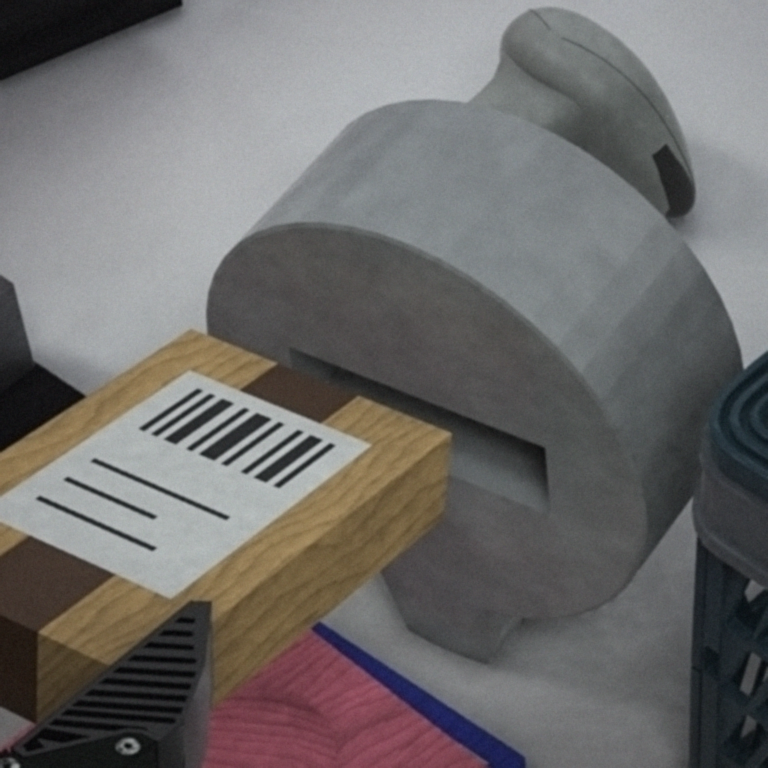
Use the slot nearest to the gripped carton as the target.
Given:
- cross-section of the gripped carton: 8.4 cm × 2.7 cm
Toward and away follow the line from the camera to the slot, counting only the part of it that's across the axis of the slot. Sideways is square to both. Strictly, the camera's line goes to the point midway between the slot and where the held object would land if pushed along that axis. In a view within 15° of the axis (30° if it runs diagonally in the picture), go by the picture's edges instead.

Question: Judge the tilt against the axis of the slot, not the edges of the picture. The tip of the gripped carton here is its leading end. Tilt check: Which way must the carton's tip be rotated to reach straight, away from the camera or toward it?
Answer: The tip must be rotated 15° toward the camera.
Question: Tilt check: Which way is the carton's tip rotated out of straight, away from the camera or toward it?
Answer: The tip is rotated 15° away from the camera.
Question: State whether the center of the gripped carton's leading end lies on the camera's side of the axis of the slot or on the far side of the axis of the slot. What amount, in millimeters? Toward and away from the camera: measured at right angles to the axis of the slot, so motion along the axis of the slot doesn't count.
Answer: 20.6 mm to the camera's side
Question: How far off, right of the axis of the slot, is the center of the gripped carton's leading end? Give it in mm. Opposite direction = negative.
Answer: -23.1
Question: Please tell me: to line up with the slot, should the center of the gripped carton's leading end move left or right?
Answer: right
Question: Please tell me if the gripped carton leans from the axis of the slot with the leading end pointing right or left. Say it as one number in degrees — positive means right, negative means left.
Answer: 9
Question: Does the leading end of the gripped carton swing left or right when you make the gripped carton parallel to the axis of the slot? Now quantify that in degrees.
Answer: 9° left
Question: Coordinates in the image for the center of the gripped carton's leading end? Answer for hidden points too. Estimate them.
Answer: (315, 421)
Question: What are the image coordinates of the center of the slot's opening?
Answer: (418, 430)
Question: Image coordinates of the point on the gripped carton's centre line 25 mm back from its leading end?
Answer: (262, 460)
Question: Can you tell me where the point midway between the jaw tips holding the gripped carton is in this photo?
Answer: (96, 540)
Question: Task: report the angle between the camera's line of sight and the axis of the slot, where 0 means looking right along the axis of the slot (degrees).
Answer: 57
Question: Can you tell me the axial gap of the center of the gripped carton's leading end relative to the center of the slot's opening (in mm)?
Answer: 32.7
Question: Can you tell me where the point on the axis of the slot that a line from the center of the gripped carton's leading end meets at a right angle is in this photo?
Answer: (354, 507)
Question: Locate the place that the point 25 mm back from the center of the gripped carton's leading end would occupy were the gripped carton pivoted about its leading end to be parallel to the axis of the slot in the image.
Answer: (263, 483)
